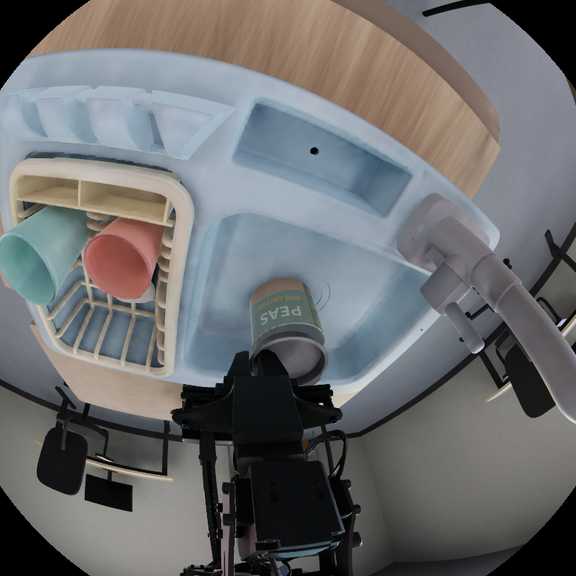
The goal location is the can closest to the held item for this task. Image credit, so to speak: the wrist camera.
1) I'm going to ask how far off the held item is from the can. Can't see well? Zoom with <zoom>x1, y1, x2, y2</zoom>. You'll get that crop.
<zoom>210, 270, 360, 420</zoom>
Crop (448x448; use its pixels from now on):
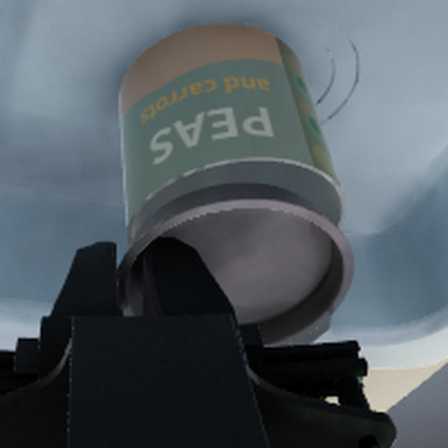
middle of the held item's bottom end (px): (231, 261)
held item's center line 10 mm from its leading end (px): (236, 287)
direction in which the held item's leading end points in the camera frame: [-0.13, -0.51, 0.85]
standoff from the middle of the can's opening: 7 mm
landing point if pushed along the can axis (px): (228, 241)
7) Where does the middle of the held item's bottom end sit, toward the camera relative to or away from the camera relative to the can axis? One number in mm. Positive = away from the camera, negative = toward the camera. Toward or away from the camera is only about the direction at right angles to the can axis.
5
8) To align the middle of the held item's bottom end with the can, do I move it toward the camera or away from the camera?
toward
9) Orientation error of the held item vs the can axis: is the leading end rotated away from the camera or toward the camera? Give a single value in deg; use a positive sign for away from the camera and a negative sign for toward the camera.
10.7
